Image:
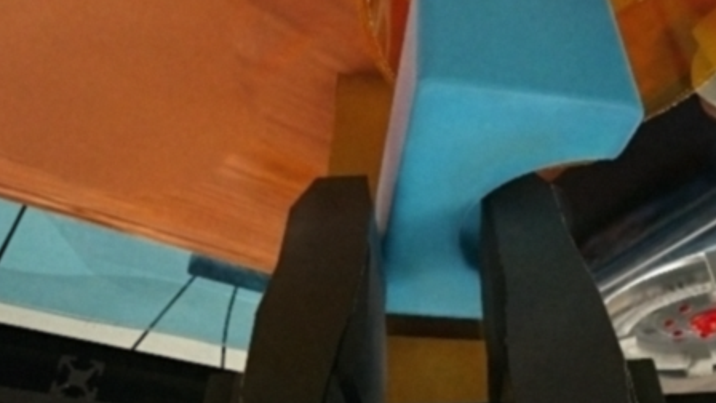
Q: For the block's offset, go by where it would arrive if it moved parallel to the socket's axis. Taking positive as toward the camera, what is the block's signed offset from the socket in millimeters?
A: +3.5 mm
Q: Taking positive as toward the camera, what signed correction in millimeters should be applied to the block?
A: -3.5 mm
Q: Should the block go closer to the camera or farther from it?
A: Farther
